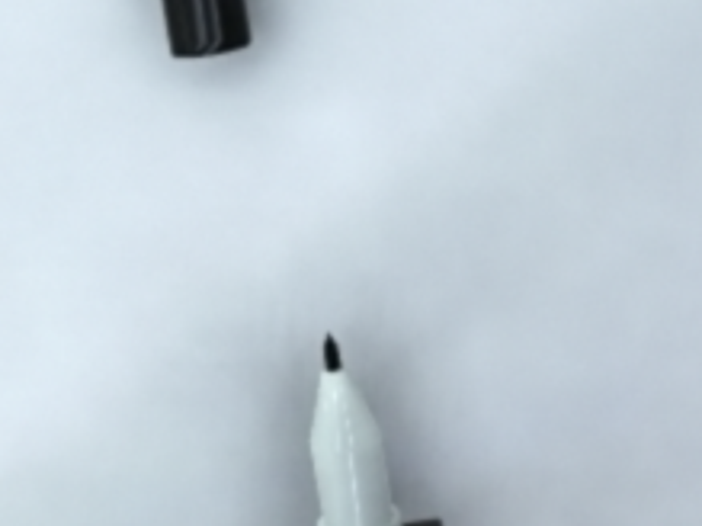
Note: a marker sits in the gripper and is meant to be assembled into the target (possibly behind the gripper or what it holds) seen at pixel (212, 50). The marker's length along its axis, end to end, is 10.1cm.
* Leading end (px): (327, 330)
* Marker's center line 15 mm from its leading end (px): (346, 444)
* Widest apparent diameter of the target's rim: 71 px
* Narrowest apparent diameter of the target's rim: 10 px
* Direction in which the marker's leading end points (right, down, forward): [-0.16, -0.98, -0.14]
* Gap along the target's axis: 34 mm

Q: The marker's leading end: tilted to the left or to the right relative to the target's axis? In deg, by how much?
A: 0 degrees

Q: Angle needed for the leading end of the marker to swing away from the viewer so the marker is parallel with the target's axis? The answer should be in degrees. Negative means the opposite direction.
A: -5

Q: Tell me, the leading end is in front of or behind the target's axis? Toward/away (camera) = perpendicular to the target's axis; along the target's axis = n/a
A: In front
